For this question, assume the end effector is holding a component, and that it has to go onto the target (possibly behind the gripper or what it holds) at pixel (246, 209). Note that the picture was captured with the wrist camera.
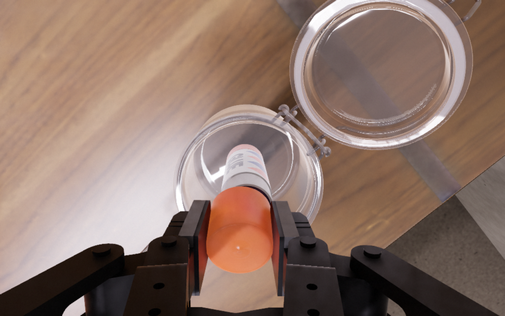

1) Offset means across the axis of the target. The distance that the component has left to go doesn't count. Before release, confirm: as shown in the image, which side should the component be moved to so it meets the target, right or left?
Right
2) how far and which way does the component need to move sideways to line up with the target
2.7 mm right
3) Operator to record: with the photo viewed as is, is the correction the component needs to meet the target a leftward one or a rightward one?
Rightward
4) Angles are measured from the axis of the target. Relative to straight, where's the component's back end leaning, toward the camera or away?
It's leaning away from the camera.
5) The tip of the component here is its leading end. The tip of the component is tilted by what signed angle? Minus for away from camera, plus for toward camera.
+15.1°
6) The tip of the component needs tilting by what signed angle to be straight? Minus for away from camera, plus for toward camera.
-15.1°
